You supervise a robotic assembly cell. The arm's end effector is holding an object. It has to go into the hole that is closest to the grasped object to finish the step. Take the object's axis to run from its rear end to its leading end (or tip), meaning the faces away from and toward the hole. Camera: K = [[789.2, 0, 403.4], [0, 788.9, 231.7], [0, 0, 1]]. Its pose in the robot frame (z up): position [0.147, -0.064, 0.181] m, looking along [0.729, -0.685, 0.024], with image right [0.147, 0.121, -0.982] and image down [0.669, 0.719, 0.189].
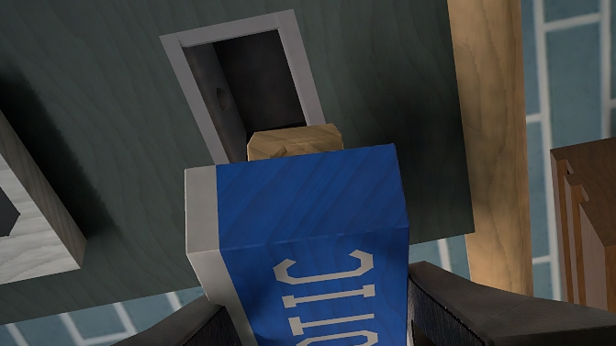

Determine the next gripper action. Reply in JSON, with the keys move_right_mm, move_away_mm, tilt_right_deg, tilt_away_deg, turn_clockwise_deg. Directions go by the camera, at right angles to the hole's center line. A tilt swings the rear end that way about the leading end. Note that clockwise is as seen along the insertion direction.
{"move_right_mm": -9.0, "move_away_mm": -2.7, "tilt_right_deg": -3, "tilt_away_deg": -13, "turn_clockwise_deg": -7}
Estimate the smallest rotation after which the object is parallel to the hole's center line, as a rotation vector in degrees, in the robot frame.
[-1, 0, 14]
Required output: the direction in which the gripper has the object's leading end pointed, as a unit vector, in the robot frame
[-0.24, -0.97, 0.00]
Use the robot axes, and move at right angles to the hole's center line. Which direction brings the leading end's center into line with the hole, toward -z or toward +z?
+z
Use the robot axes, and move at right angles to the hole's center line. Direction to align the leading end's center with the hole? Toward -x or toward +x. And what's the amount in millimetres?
5 mm -x
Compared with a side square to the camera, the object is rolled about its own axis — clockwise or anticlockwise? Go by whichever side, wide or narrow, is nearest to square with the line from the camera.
Anticlockwise
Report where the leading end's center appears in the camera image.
(303, 180)
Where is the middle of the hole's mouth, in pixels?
(260, 117)
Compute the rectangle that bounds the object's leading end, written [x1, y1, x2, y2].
[251, 120, 346, 229]
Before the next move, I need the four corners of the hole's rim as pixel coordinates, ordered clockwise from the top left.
(183, 48), (279, 28), (324, 175), (243, 192)
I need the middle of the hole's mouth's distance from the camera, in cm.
18.3 cm
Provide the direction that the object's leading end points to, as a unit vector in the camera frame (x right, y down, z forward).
[-0.15, -0.86, 0.49]
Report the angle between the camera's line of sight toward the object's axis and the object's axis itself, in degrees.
55.7
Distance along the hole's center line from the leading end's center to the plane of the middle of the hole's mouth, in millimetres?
18 mm
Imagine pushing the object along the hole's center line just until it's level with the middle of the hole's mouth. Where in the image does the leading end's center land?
(300, 126)
